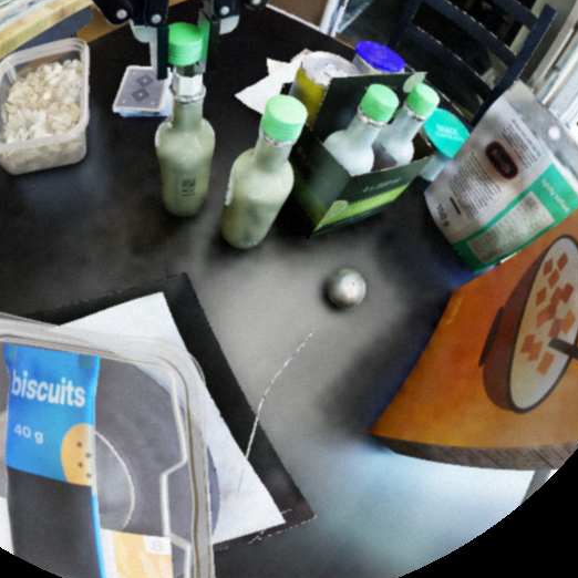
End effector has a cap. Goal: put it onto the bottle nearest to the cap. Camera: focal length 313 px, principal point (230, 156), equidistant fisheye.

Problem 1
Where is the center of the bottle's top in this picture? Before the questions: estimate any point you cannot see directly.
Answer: (188, 69)
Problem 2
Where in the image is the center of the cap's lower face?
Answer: (180, 54)
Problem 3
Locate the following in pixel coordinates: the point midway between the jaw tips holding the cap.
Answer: (181, 66)
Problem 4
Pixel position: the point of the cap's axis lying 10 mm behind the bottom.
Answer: (181, 41)
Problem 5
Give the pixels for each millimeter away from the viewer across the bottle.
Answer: 0.9
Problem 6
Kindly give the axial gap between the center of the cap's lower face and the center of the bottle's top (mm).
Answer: 9.4
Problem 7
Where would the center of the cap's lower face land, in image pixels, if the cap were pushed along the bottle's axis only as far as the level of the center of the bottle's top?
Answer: (180, 66)
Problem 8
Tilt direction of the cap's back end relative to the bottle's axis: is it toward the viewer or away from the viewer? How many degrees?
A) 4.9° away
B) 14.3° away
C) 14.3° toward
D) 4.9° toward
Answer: D
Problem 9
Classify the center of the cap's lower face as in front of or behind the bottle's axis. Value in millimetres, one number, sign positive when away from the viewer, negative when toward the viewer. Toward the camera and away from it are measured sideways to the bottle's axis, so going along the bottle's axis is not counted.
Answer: +3.3
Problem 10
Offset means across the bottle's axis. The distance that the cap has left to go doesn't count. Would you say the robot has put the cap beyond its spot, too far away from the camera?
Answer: Yes
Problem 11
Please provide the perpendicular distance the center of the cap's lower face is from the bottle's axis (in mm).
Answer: 6.0
